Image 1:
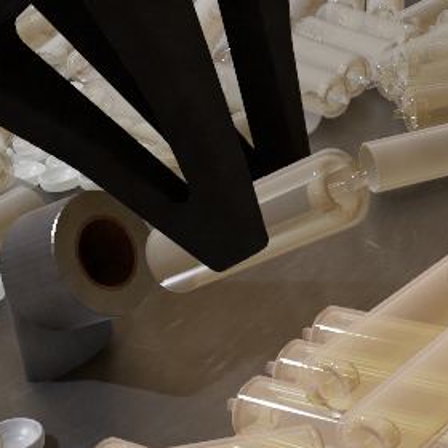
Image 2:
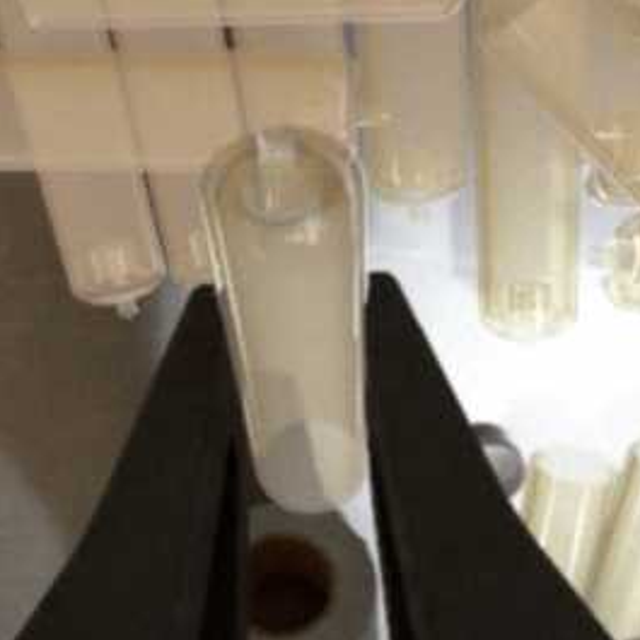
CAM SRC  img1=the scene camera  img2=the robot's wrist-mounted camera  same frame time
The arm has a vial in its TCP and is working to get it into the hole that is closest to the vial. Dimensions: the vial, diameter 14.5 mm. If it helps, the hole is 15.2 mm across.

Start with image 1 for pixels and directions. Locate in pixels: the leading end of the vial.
(173, 258)
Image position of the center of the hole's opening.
(106, 252)
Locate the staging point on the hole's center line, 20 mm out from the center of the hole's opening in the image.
(166, 233)
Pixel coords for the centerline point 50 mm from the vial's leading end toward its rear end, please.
(347, 184)
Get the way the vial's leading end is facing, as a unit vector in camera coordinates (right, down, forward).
[-0.69, 0.21, 0.69]
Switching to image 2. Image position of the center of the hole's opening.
(281, 583)
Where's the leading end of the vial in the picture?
(312, 462)
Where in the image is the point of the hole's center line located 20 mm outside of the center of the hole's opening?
(267, 516)
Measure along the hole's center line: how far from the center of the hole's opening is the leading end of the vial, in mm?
25.8 mm
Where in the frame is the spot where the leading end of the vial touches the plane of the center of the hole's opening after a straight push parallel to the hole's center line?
(322, 555)
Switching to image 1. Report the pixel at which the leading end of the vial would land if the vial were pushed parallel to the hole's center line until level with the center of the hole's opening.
(96, 282)
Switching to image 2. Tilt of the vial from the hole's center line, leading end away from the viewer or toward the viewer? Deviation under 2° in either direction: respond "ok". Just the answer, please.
Away
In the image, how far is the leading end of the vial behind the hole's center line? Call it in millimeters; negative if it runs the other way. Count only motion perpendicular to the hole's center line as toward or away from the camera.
3.3
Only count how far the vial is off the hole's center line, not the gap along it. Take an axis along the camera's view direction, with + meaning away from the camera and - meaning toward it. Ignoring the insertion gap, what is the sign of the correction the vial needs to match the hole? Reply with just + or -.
-
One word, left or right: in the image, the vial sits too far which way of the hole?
right
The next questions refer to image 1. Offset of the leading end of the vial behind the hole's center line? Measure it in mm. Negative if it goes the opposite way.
-5.4
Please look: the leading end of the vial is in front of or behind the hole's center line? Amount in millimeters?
In front, 5.4 mm
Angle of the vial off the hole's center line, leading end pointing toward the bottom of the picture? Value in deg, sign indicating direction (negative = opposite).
4
